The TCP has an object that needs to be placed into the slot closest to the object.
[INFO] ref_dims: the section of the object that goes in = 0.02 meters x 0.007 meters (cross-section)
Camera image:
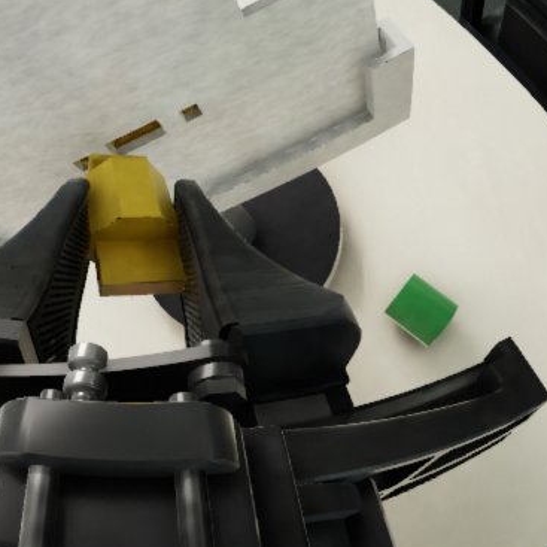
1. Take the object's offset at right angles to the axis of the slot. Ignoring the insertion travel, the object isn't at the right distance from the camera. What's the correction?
Move it farther from the camera.
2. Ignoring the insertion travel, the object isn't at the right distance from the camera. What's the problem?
It's too close to the camera.
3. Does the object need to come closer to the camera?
No.
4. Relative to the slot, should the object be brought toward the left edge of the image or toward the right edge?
It should be brought toward the right edge.
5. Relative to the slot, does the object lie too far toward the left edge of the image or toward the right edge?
It lies too far toward the left edge.
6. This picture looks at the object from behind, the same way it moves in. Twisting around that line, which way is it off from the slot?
Clockwise.
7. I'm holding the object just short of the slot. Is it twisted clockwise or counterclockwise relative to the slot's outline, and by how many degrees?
Clockwise, 41 degrees.
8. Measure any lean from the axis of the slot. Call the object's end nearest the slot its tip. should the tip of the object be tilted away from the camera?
no
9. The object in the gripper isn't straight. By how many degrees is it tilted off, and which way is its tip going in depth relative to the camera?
14°, tip away from the camera
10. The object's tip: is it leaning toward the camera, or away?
away
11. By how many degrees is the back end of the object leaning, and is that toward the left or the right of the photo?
2°, toward the right.
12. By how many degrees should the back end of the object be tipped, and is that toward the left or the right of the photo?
2°, toward the left.
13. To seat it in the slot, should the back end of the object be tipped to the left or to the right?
left
